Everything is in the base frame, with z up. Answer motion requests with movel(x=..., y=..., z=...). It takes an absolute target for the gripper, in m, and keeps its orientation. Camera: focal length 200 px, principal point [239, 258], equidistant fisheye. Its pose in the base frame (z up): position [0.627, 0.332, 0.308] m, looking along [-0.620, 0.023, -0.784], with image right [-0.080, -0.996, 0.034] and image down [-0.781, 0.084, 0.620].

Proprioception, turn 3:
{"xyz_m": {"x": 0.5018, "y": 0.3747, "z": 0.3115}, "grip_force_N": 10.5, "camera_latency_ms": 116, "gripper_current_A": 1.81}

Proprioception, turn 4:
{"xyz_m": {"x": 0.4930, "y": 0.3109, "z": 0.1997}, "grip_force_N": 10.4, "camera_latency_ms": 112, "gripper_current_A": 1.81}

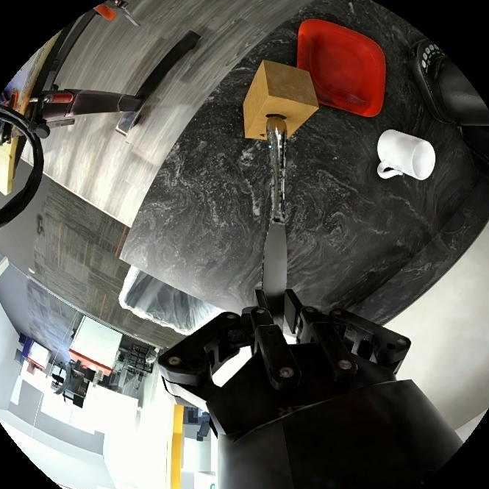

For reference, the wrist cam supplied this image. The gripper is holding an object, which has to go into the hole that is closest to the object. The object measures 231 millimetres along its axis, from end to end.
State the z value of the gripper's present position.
0.1997
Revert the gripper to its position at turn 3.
movel(x=0.5018, y=0.3747, z=0.3115)
